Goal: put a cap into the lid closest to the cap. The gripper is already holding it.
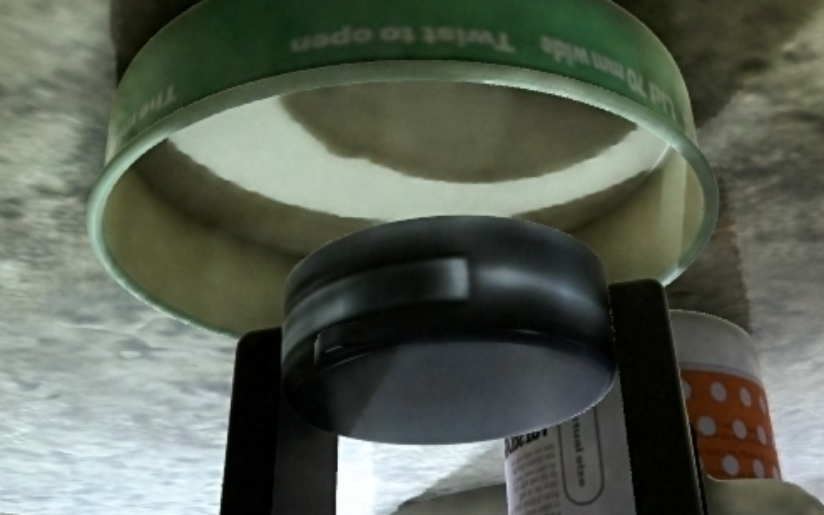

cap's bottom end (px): [444, 290]
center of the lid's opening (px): [408, 251]
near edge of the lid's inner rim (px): [395, 82]
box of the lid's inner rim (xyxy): [101, 85, 706, 353]
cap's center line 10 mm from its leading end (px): [449, 365]
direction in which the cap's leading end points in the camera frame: [-0.06, -0.88, 0.47]
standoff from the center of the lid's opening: 0.22 cm
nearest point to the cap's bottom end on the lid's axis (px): [408, 267]
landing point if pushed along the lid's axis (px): [443, 275]
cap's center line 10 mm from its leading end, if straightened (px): [448, 366]

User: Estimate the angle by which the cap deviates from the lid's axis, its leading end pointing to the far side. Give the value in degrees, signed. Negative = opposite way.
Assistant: 1

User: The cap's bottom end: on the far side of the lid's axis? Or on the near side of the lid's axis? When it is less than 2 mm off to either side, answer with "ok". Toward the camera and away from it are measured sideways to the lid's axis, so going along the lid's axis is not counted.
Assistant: far side

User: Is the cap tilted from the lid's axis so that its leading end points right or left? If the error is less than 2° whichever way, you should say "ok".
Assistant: ok

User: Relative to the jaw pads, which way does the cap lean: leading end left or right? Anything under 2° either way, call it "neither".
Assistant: neither
